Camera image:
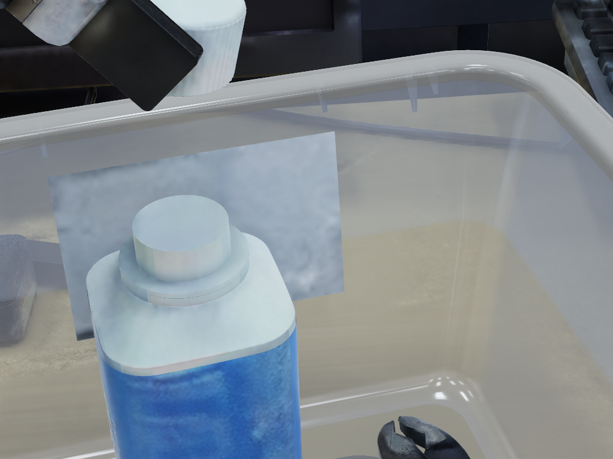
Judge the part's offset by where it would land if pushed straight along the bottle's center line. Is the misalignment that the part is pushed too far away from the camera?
Yes
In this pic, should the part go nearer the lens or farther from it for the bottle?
Nearer
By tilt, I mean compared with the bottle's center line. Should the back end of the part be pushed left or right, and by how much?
Left, 15°
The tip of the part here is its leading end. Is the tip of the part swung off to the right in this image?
No.
